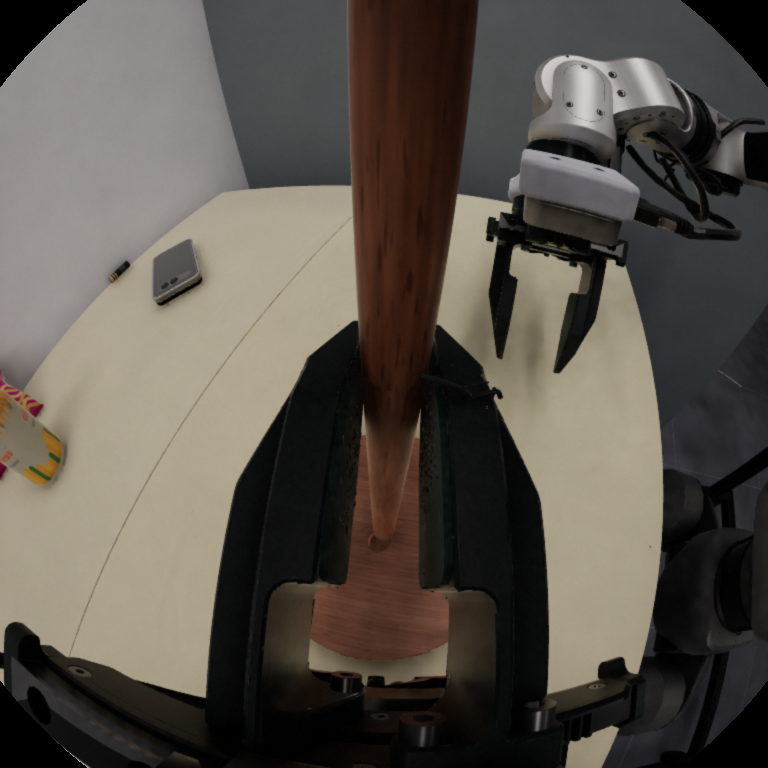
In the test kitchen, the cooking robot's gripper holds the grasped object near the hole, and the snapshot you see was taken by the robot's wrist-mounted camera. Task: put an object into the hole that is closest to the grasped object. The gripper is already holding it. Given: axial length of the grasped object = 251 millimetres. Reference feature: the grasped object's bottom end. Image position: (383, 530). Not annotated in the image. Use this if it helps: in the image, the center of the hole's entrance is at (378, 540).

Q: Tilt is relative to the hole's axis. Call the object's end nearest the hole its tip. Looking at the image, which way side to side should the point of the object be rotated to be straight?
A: Right
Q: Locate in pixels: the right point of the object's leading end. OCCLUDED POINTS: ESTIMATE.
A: (394, 530)
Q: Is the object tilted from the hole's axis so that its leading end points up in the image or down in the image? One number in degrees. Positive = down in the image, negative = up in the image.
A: -0.4
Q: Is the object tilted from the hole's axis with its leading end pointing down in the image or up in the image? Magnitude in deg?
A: up, 0.4°
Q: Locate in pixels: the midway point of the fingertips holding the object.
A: (395, 328)
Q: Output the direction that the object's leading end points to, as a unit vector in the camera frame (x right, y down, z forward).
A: [-0.01, 0.58, 0.81]
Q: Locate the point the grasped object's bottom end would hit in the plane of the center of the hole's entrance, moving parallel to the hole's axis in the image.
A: (384, 531)
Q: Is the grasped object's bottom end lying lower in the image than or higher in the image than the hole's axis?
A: higher
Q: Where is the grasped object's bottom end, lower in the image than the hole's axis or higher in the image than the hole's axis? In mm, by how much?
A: higher, 5.8 mm
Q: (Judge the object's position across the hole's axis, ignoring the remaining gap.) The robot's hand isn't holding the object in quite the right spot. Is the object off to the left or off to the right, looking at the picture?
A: It's off to the right.
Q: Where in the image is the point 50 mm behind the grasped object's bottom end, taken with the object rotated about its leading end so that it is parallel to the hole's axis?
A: (374, 509)
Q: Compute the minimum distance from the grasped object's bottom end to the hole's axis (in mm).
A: 6.7 mm
